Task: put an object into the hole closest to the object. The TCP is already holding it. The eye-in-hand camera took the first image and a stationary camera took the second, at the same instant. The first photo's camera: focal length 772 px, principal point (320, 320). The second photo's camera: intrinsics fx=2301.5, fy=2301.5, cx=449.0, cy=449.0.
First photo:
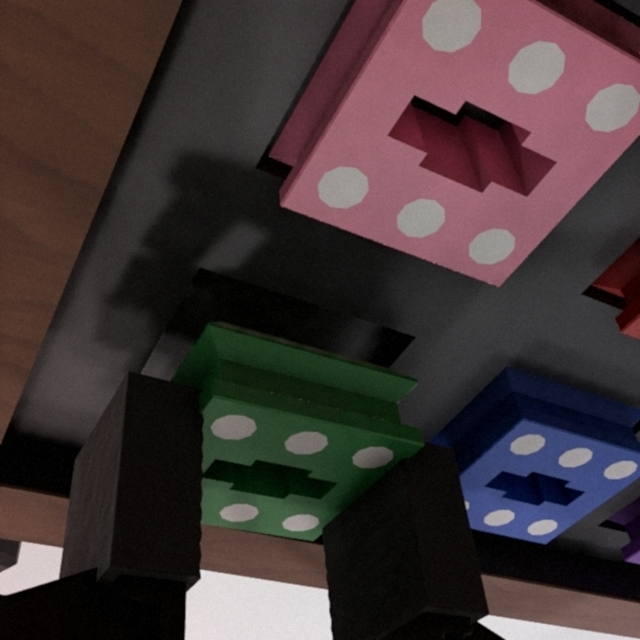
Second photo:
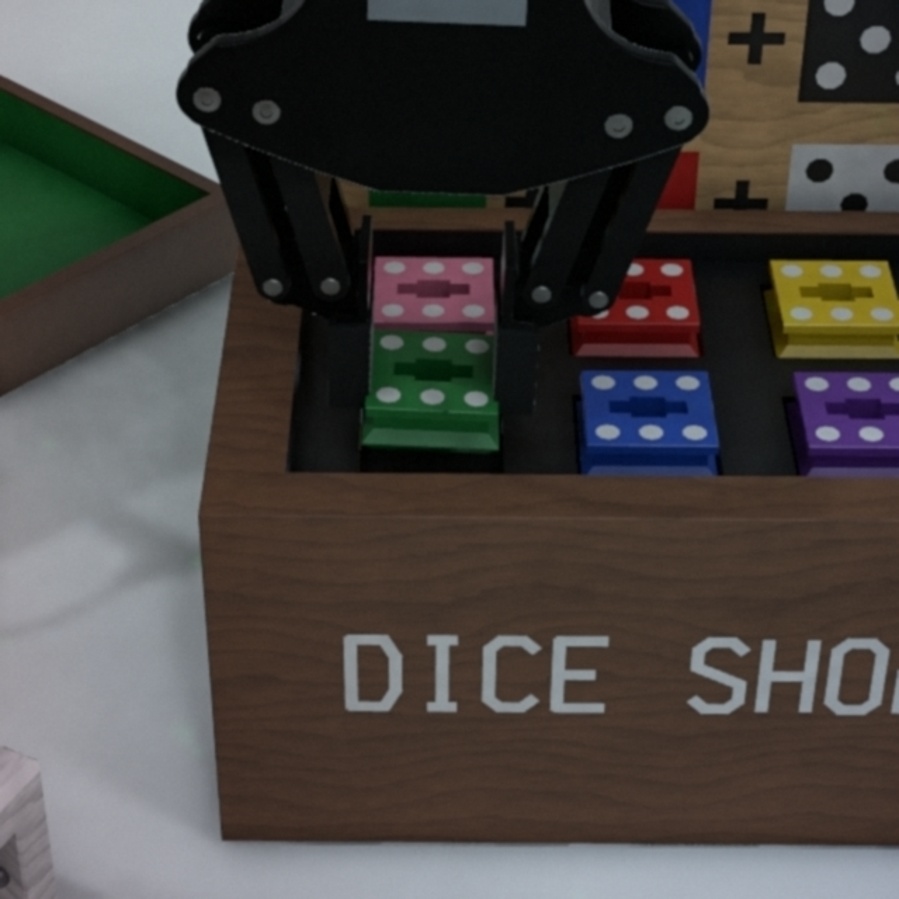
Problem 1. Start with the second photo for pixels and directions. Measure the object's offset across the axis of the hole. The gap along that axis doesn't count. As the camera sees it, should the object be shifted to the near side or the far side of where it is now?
the near side
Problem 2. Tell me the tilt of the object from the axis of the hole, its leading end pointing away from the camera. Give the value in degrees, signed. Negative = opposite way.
3
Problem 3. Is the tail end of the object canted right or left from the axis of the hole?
Right
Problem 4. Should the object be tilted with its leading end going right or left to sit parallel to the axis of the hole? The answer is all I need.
Right
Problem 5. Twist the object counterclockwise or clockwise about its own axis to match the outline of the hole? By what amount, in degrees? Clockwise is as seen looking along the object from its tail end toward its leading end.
1° counterclockwise
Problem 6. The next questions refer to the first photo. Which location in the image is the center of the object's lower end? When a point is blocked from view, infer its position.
(266, 398)
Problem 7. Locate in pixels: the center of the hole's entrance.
(262, 377)
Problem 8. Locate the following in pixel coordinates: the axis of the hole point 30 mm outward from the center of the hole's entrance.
(272, 611)
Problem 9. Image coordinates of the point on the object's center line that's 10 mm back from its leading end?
(270, 472)
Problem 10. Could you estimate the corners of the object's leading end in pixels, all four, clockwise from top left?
(212, 310), (406, 365), (306, 465), (133, 430)
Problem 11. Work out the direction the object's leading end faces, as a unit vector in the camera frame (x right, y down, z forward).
[-0.09, -0.76, 0.64]
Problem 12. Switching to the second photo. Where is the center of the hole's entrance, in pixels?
(431, 434)
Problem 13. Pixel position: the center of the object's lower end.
(431, 415)
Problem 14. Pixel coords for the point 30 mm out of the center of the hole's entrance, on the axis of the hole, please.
(432, 305)
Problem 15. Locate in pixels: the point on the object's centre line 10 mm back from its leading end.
(433, 374)
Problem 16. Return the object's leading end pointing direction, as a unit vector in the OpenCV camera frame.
[-0.04, 0.77, 0.63]
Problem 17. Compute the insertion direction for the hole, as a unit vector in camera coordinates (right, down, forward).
[-0.01, 0.80, 0.59]
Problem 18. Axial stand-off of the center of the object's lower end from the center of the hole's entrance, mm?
4.1 mm
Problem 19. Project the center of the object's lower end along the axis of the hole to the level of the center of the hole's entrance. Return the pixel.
(431, 432)
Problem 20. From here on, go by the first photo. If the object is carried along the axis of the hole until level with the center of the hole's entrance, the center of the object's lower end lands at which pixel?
(264, 372)
